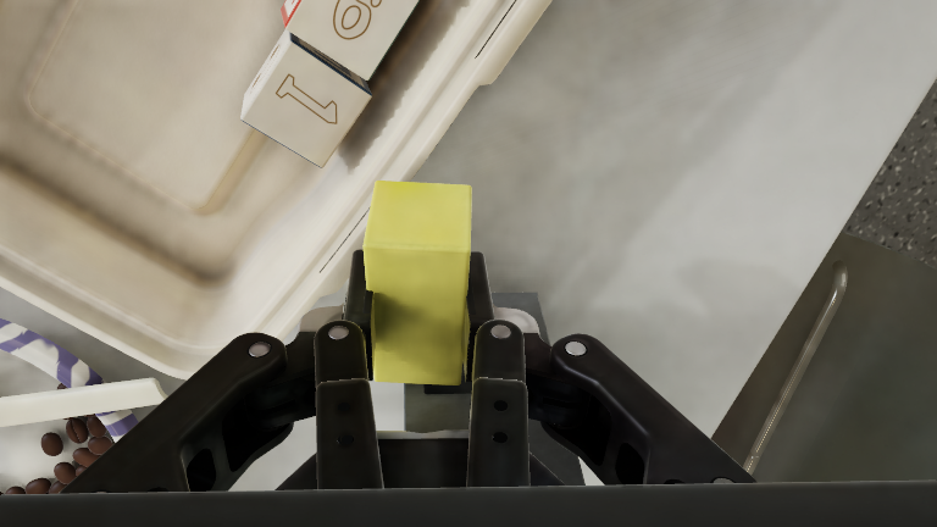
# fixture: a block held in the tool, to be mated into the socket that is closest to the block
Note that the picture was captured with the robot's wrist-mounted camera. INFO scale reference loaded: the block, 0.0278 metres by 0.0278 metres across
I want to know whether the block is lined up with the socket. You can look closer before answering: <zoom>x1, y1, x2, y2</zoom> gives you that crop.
<zoom>270, 100, 620, 450</zoom>
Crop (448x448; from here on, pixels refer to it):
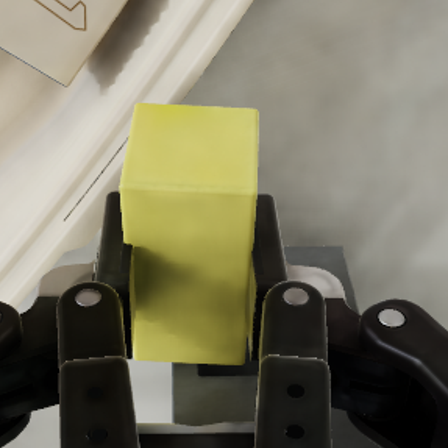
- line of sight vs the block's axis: 38 degrees
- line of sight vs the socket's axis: 44 degrees
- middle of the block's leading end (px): [192, 320]
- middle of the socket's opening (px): [251, 332]
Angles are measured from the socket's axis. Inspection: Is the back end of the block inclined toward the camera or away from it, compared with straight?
The back end is inclined 7° toward the camera.
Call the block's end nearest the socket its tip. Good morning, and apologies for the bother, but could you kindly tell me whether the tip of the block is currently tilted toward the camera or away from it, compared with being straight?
Away
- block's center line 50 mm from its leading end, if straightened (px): [195, 163]
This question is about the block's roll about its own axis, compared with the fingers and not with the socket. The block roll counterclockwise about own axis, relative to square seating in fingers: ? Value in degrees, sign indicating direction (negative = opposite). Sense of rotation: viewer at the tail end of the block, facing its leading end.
-5
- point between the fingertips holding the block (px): [188, 224]
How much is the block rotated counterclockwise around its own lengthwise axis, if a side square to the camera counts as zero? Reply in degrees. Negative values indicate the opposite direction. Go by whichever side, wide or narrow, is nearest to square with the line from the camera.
-4
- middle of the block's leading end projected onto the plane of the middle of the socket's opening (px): [192, 327]
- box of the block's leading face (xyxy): [133, 277, 247, 367]
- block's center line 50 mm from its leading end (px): [192, 180]
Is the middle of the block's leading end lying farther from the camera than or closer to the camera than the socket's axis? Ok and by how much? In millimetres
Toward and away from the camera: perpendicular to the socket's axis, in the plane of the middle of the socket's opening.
farther, 1 mm
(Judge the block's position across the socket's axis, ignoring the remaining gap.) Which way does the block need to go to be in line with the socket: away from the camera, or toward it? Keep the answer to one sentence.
It needs to go toward the camera.
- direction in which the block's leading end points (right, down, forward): [-0.05, 0.71, 0.70]
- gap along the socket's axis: 2 mm
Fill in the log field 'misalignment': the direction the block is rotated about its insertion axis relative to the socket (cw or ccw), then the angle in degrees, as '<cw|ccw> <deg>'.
cw 5
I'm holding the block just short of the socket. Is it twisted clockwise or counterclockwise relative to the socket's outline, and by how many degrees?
Clockwise, 5 degrees.
